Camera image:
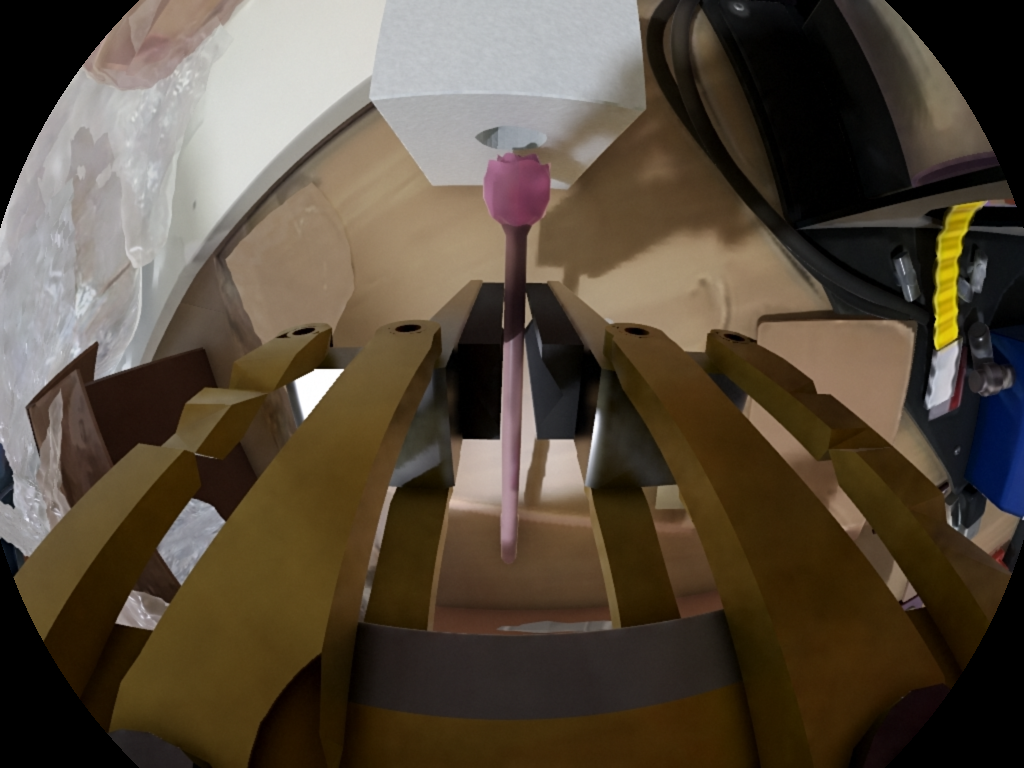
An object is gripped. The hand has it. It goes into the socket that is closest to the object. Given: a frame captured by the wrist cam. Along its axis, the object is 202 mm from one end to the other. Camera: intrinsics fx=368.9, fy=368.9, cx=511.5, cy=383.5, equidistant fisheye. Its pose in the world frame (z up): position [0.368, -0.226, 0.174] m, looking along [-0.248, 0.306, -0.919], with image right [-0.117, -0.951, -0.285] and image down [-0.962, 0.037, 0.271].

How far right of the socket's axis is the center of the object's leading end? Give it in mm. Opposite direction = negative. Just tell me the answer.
2.1

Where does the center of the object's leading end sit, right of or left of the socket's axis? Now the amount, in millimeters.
2.1 mm right

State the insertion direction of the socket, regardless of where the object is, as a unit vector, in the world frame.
[0.99, -0.15, 0.00]

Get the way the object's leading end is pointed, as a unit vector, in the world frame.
[0.95, -0.21, 0.24]

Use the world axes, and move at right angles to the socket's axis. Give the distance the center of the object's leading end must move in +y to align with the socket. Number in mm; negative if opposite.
1.6

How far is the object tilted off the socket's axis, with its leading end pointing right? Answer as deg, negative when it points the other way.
-1

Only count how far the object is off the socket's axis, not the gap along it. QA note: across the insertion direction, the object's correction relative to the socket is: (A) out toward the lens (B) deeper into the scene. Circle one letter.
A

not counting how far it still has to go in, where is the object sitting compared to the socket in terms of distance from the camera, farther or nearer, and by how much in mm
farther, 1.6 mm

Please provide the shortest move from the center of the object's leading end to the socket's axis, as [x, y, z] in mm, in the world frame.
[0.2, 1.6, 2.1]

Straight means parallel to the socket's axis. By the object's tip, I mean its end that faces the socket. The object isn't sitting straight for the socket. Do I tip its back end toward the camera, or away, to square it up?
Toward

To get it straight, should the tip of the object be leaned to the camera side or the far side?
Lean it 15° to the far side.
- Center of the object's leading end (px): x=518, y=154
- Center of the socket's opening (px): x=511, y=139
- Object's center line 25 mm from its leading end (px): x=516, y=232
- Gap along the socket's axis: 4.4 mm
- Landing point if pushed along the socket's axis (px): x=518, y=141
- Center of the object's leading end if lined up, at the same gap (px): x=511, y=152
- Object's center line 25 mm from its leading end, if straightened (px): x=515, y=232
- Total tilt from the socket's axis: 15 deg
